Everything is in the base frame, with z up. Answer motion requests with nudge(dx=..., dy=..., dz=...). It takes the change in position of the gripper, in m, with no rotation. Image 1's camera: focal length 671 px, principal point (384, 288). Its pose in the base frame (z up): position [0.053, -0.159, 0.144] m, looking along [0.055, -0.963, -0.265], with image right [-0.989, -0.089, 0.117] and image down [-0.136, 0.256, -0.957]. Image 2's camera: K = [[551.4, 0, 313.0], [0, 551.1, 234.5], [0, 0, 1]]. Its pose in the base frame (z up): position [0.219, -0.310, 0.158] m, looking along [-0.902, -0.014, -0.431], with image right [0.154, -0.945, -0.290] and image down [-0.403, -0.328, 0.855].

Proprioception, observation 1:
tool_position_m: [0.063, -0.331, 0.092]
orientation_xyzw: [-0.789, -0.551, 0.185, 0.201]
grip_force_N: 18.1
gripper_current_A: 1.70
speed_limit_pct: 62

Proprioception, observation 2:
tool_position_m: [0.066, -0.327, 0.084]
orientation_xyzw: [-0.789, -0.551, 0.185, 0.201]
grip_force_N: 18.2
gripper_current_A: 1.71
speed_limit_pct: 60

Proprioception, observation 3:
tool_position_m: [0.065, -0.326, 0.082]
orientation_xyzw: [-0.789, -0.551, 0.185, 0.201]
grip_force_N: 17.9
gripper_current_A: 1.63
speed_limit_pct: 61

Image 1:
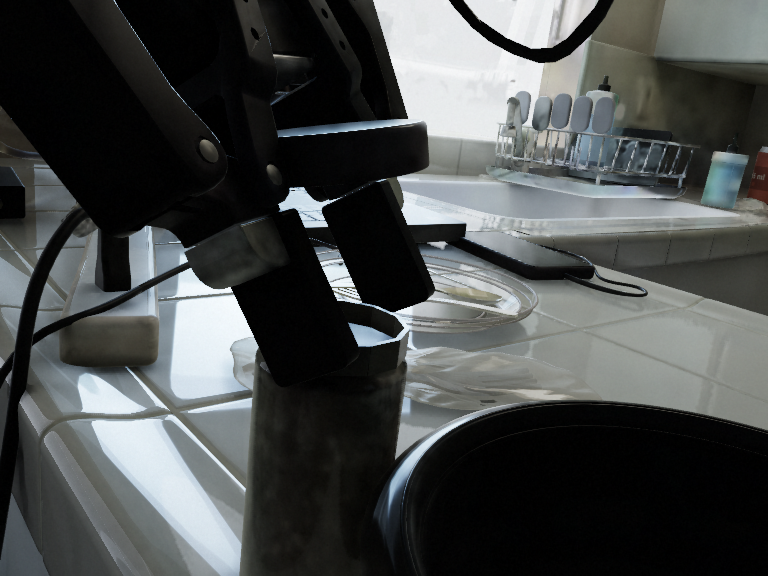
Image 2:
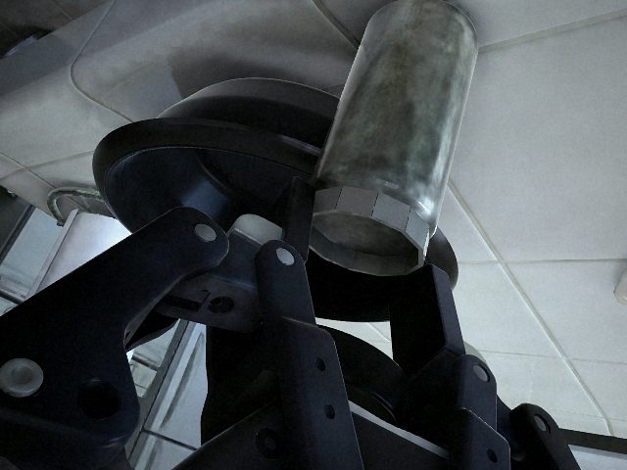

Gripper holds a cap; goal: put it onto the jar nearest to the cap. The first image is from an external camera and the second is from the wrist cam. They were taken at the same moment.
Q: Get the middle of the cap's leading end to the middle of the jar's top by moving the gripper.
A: nudge(dx=-0.003, dy=0.000, dz=-0.038)
